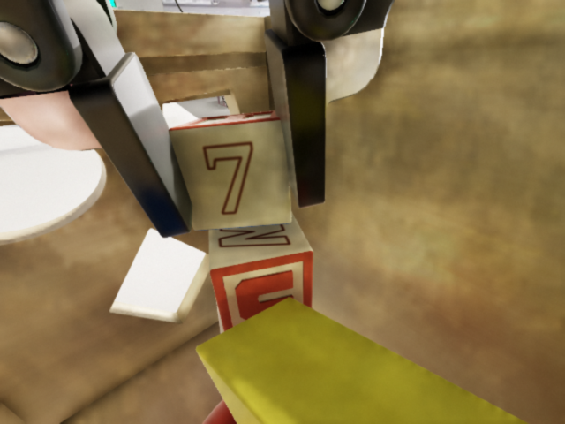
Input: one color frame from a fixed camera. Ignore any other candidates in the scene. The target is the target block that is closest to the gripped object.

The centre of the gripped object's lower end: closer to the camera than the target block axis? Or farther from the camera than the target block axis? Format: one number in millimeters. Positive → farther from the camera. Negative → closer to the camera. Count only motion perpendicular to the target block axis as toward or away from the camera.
10
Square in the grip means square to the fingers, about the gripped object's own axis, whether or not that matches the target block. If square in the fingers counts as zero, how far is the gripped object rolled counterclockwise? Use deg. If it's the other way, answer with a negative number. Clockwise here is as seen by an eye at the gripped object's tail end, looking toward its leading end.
-9.3
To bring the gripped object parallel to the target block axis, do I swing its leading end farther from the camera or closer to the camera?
Farther
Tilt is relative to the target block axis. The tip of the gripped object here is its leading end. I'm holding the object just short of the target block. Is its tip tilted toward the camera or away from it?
Toward the camera.
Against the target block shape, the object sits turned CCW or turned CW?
CW
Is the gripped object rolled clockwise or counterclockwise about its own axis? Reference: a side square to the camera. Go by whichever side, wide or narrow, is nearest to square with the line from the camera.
Clockwise
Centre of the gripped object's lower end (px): (248, 208)
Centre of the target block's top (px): (255, 230)
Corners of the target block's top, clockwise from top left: (207, 214), (288, 202), (314, 250), (207, 271)
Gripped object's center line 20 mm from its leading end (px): (239, 151)
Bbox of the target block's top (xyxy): [207, 202, 314, 271]
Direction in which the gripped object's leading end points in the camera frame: [0.09, 0.90, 0.42]
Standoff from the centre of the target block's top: 3 mm
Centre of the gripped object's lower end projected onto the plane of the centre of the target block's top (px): (249, 215)
